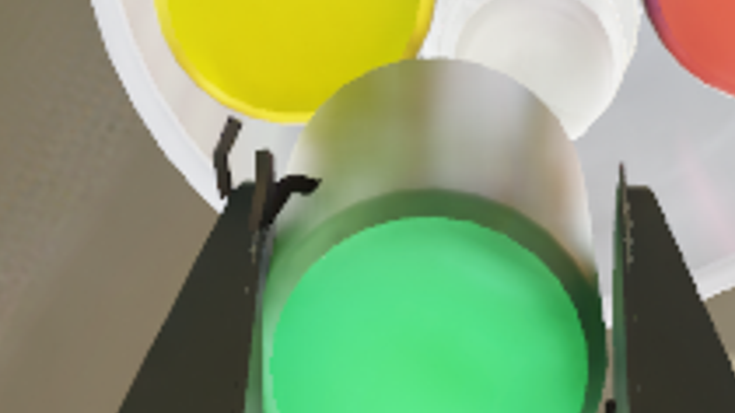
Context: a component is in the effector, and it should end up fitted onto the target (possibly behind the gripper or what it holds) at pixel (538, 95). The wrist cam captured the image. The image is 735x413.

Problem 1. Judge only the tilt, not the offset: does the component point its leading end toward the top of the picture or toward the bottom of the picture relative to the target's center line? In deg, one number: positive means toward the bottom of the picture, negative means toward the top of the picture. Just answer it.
-3

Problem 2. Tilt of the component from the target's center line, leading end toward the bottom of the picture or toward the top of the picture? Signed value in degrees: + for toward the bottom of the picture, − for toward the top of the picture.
-3

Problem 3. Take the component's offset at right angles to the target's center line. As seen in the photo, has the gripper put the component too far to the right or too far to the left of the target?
It has put it too far to the left.

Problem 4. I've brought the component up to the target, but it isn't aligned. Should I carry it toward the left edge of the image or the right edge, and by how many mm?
The right edge, 6.2 mm

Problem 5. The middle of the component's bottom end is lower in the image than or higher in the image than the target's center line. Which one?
Lower

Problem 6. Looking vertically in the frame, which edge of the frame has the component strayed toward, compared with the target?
The bottom edge
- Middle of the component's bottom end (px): (434, 203)
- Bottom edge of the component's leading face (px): (434, 346)
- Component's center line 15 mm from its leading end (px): (431, 302)
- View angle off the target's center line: 13°
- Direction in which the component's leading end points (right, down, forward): [-0.01, -0.20, 0.98]

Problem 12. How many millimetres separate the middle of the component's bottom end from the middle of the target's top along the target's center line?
Can't tell exactly from nearly end-on: probably 7 to 24 mm. A look from the side would settle it.
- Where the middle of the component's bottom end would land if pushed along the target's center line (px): (436, 120)
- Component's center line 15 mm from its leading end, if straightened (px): (431, 285)
